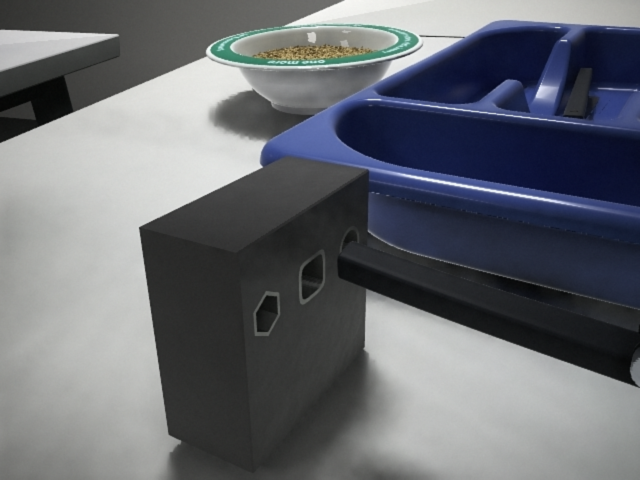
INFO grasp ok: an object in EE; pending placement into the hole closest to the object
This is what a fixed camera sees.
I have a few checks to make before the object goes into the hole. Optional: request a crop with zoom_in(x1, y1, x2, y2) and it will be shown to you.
zoom_in(230, 110, 450, 330)
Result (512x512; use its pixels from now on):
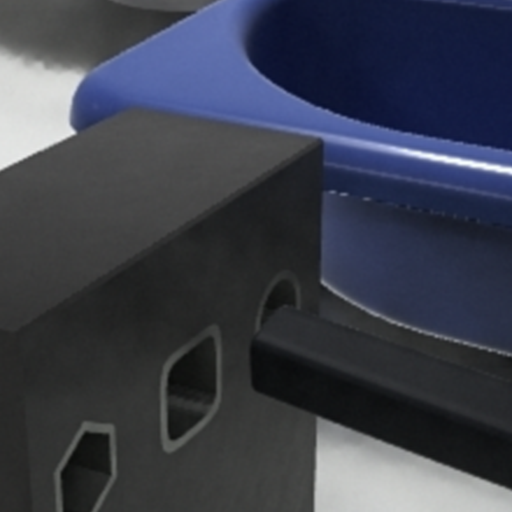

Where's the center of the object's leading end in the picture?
[265, 347]

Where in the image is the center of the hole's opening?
[192, 388]

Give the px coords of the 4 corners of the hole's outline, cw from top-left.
[165, 368], [216, 329], [216, 407], [167, 449]

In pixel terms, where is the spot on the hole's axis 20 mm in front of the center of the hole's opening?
[340, 428]

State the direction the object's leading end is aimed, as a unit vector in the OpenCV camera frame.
[-0.87, -0.27, 0.41]

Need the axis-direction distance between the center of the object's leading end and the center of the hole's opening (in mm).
8 mm

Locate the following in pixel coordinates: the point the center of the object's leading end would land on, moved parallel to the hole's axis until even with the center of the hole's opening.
[210, 333]

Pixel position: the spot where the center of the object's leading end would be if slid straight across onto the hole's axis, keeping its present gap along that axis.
[246, 403]

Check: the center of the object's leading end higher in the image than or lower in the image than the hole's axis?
higher

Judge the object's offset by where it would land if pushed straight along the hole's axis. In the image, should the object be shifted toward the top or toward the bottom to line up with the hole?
Toward the bottom

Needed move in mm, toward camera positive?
1 mm

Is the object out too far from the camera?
Yes

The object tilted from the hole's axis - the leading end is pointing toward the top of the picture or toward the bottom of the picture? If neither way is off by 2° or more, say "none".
up

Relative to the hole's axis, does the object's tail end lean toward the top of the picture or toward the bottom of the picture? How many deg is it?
down, 4°

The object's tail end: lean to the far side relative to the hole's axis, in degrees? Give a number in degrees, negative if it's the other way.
3

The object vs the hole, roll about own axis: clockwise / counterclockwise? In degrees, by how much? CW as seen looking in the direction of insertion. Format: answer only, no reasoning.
counterclockwise, 9°

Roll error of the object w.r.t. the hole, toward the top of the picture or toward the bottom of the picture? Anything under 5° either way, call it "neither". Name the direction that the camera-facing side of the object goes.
down
